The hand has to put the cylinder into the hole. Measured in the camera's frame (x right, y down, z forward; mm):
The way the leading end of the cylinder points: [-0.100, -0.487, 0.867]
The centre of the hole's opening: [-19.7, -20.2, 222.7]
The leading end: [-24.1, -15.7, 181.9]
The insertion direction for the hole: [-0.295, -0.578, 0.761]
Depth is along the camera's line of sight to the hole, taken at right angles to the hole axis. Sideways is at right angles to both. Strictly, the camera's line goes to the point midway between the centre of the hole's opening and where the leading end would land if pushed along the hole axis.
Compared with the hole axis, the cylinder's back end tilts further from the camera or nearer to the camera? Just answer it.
nearer
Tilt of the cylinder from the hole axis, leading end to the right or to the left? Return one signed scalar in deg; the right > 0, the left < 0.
9
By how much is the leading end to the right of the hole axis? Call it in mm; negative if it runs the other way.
-8
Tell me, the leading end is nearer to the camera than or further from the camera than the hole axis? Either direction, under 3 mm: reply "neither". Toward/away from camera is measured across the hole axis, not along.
nearer
